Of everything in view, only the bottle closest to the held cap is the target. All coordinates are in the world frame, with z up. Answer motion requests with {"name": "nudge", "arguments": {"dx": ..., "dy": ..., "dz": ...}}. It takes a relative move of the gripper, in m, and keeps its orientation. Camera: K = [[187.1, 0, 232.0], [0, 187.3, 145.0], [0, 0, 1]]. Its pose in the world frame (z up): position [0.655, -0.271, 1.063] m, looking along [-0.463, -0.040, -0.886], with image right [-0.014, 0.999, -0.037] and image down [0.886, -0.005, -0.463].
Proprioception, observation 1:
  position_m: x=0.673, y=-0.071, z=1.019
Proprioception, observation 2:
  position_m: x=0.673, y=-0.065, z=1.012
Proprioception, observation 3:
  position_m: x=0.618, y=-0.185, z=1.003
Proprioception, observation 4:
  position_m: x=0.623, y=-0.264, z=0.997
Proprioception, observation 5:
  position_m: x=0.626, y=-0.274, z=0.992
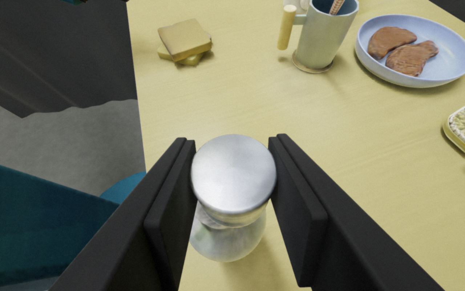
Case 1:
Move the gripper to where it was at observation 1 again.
{"name": "nudge", "arguments": {"dx": 0.047, "dy": 0.203, "dz": 0.027}}
